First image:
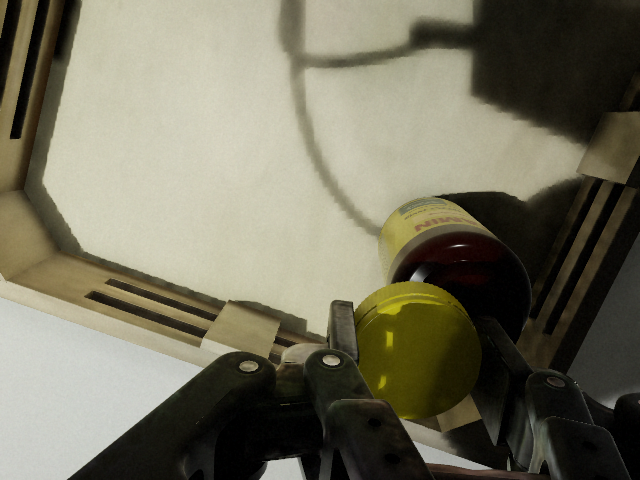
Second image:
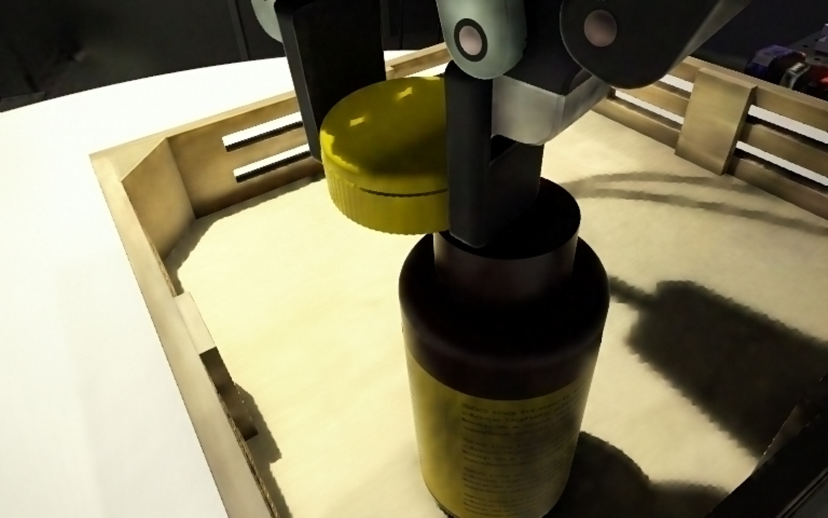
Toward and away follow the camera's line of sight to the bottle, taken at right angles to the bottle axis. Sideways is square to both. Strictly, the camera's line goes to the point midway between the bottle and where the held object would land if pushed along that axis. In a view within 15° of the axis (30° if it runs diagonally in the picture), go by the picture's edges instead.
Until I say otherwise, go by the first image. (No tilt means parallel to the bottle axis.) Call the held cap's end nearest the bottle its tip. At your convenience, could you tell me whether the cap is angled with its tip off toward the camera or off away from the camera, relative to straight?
Toward
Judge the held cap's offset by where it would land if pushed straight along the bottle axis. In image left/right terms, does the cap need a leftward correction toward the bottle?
No
